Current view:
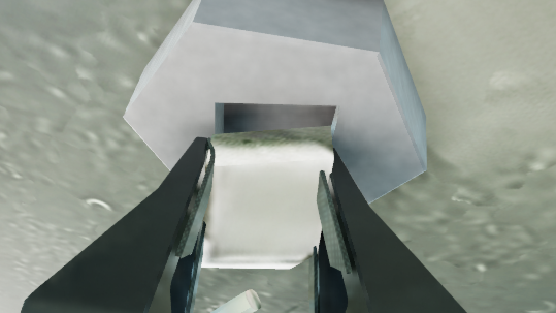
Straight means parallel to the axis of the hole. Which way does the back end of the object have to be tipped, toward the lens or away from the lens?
Away from the lens

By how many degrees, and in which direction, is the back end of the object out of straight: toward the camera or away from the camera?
16.7°, toward the camera

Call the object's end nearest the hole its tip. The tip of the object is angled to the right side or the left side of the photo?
It is angled to the left side.

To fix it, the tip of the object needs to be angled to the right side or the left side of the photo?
It needs to be angled to the right side.

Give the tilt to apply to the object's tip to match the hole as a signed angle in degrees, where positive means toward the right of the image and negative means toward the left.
+4.8°
